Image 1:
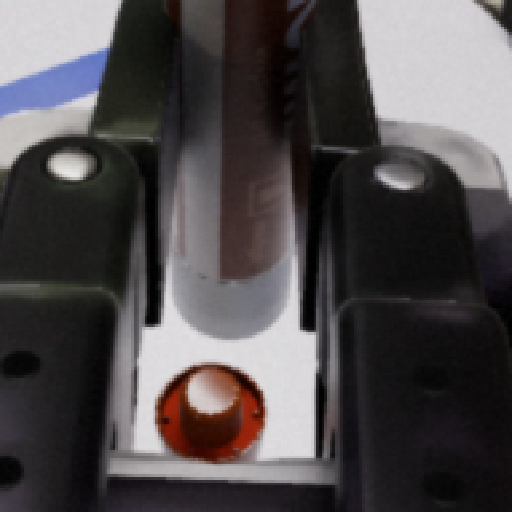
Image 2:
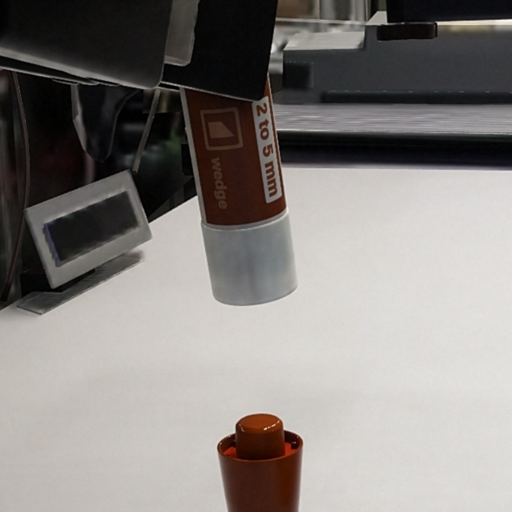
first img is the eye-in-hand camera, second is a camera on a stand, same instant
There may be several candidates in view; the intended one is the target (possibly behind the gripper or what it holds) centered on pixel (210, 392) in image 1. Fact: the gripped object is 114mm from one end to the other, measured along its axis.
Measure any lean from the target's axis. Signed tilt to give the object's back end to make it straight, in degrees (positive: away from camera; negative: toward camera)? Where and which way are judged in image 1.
+9°
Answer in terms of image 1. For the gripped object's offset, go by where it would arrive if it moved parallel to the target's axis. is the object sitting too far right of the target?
yes
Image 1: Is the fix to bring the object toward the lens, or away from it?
Away from the lens, 2 mm.
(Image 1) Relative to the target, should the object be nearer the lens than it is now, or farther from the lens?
Farther
